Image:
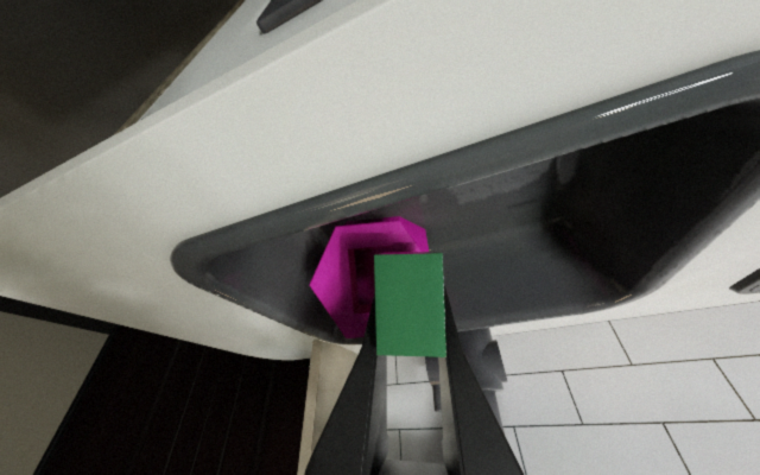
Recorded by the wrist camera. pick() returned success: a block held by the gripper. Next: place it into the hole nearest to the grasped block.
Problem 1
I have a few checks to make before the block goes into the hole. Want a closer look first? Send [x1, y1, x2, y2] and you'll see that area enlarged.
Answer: [310, 140, 550, 380]
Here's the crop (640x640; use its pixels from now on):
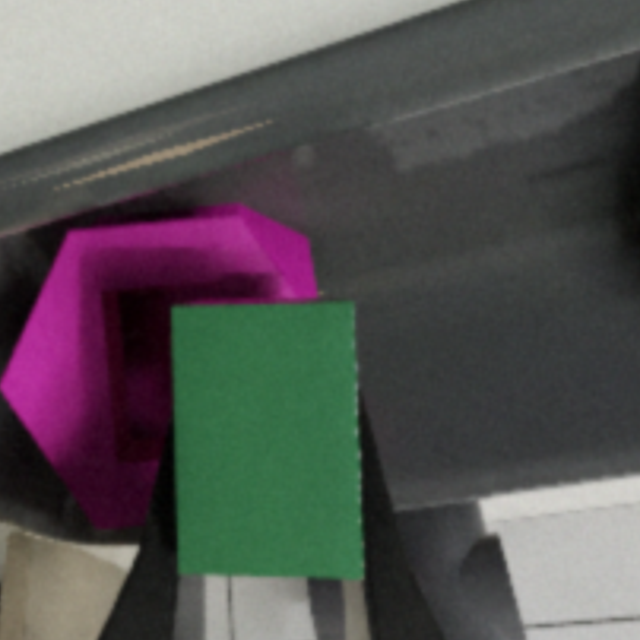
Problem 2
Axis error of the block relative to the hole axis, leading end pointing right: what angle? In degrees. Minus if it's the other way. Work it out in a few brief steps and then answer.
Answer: Leading end at (268, 398)
30 mm back along its center line: (265, 430)
If it were straight, that would be at (276, 435)
The difference has a component of 10.9 px left
At about 6.71 px/mm, that's 10.9 / 6.71 = 1.6 mm
Its tail end leans asin(1.6 / 30) = 3° that way, so its leading end points right
Final answer: 3
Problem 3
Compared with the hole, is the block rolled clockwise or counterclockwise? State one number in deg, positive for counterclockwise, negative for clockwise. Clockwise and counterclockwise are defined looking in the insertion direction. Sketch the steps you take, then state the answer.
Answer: Across its leading end, its midline runs from (201, 398) to (337, 397)
Matched to the hole, that would run from (201, 403) to (337, 393)
So it's rolled about 4° clockwise
Final answer: -4
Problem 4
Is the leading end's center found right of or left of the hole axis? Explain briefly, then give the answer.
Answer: Leading end at (268, 398), hole at (167, 372)
Gap along the axis ≈ 21.9 mm
Pushed straight in, it lands at (264, 379)
Its miss has a component of 97.6 px right
Scale that way ≈ 4.46 px/mm
Offset = 97.6 / 4.46 = 21.9 mm
Final answer: Right
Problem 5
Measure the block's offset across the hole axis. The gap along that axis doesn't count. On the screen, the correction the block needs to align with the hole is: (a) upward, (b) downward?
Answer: (a) upward
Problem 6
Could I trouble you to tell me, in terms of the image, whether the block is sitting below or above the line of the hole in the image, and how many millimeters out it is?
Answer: Below, 1.5 mm
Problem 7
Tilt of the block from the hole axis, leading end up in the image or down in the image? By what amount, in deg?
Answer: Down, 1°
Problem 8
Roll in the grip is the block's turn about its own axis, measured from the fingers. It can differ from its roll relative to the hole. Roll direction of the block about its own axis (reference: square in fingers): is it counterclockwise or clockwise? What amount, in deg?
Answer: Counterclockwise, 1°
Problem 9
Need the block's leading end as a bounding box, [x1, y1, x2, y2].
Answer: [198, 296, 341, 499]
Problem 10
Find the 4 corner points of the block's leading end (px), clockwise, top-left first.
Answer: (198, 299), (334, 296), (341, 499), (204, 498)
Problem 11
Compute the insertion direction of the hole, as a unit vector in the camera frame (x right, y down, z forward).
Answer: [0.08, 0.01, 1.00]
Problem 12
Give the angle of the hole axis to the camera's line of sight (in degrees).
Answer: 10°
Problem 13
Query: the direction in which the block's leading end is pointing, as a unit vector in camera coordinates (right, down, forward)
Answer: [0.13, 0.03, 0.99]
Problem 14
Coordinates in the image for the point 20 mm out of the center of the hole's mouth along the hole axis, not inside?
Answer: (156, 387)
